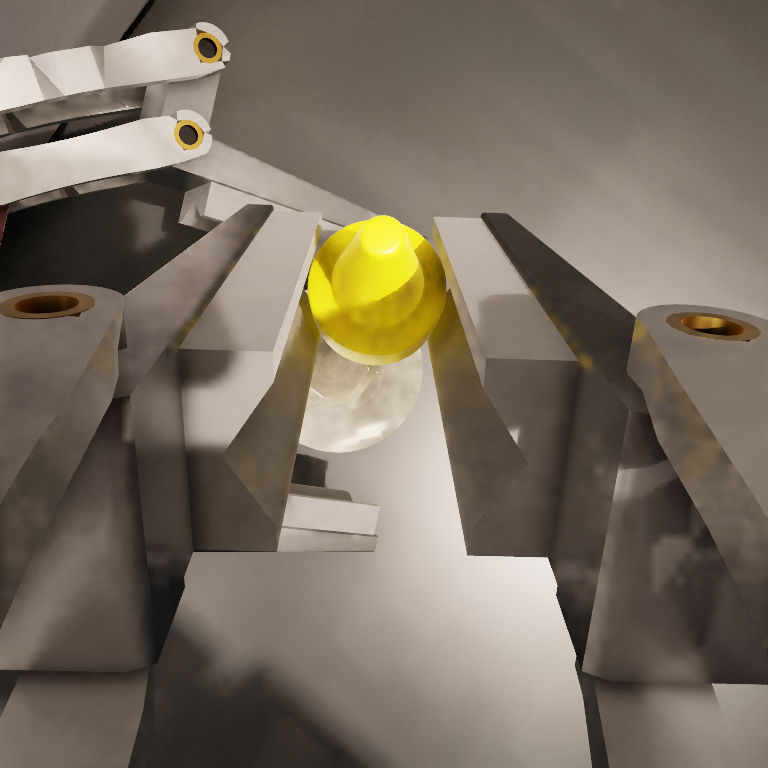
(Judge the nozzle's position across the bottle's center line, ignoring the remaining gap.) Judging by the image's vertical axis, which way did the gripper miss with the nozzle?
Up
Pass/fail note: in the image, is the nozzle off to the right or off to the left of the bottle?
Off to the right
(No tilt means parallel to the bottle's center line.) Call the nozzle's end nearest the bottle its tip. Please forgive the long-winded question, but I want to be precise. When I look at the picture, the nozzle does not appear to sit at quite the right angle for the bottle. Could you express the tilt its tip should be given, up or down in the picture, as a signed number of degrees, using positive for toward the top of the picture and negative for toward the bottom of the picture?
+6.5°
